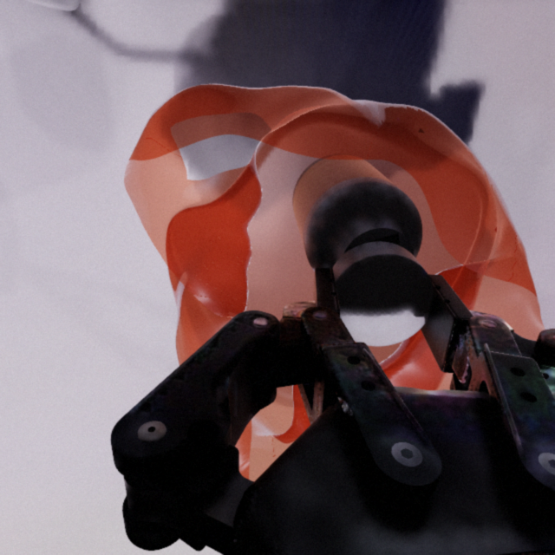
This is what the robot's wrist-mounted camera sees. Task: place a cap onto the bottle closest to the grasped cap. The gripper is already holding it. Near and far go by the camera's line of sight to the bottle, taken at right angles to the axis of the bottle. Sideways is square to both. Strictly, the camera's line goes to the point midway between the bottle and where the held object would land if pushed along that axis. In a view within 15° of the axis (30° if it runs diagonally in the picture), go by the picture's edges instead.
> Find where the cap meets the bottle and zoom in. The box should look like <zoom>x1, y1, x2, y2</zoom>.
<zoom>300, 190, 460, 350</zoom>
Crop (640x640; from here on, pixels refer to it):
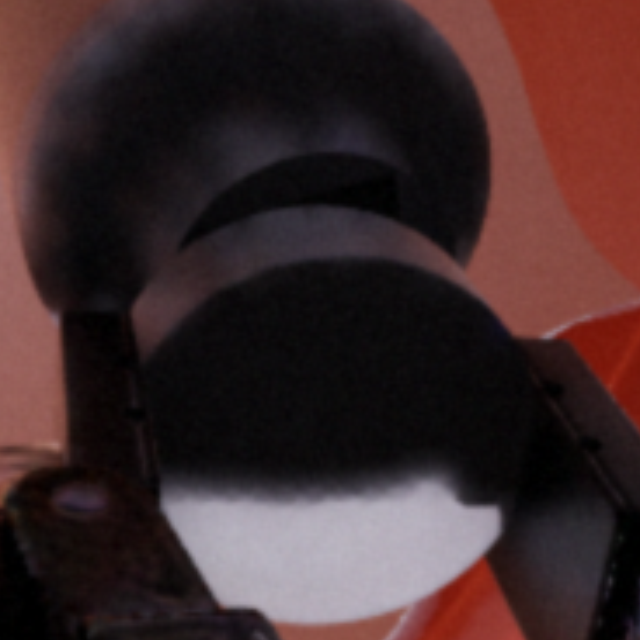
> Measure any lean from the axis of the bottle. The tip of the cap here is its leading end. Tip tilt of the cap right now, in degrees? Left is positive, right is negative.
-3°
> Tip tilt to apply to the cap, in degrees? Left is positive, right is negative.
+3°
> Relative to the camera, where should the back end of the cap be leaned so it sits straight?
Away from the camera
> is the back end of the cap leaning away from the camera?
no
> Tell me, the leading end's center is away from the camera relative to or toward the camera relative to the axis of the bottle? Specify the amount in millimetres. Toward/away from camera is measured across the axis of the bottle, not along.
away, 4.1 mm
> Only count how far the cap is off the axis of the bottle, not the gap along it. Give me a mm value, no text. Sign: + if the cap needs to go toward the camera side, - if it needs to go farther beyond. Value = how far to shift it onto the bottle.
4.1
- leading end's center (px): (300, 387)
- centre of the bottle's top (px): (311, 289)
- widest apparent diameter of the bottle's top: 297 px
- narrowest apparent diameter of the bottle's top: 249 px
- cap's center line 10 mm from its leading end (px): (319, 430)
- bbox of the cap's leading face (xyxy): [108, 205, 495, 553]
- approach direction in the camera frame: [-0.06, -0.46, 0.88]
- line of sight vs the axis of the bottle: 31 degrees
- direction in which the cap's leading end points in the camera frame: [0.04, -0.39, 0.92]
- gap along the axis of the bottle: 9.1 mm
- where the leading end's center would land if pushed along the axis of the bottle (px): (277, 346)
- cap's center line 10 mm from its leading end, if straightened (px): (329, 437)
